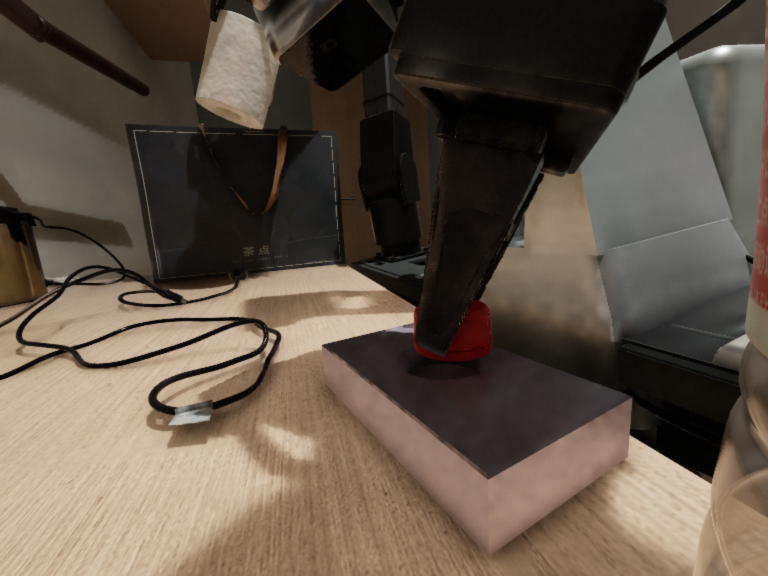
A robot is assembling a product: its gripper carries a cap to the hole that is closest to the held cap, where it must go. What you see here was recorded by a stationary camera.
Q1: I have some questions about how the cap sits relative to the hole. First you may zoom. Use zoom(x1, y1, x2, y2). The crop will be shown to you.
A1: zoom(360, 270, 550, 460)
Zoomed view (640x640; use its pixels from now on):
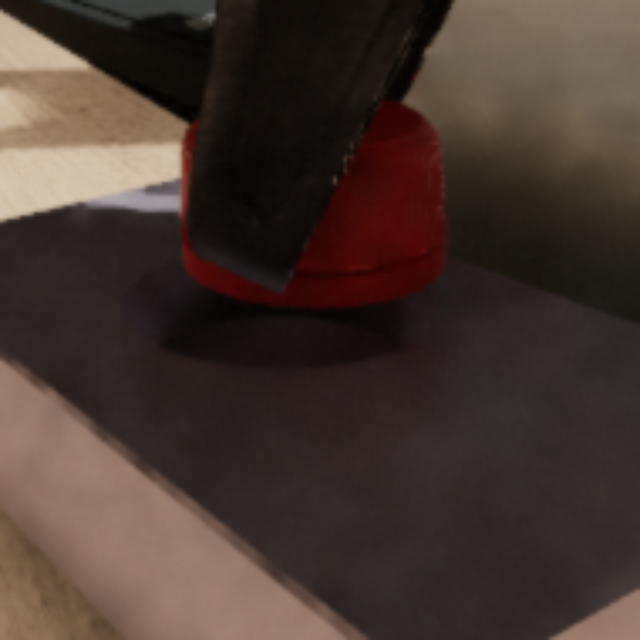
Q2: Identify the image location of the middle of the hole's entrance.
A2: (277, 298)
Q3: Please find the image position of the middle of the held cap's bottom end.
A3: (311, 256)
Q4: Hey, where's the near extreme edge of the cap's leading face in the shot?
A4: (315, 308)
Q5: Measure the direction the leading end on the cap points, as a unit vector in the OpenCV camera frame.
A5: [0.07, 0.98, 0.19]
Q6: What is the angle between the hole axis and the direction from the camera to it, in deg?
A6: 67 degrees
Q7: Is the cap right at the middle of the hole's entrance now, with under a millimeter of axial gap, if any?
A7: no
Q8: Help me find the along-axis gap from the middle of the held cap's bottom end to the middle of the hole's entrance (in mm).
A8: 3.5 mm
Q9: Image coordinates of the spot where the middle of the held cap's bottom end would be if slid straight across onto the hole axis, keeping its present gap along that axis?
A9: (276, 270)
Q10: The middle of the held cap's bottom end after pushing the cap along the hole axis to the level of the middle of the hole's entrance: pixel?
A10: (312, 284)
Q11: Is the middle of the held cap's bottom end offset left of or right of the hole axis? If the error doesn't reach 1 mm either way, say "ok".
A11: right
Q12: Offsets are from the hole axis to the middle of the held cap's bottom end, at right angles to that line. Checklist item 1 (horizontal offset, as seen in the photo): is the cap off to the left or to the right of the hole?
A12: Right
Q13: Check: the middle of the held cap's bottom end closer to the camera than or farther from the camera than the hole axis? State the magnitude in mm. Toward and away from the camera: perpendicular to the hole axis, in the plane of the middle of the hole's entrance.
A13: farther, 4.4 mm
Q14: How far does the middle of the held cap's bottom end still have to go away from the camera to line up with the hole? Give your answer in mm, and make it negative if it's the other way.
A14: -4.4
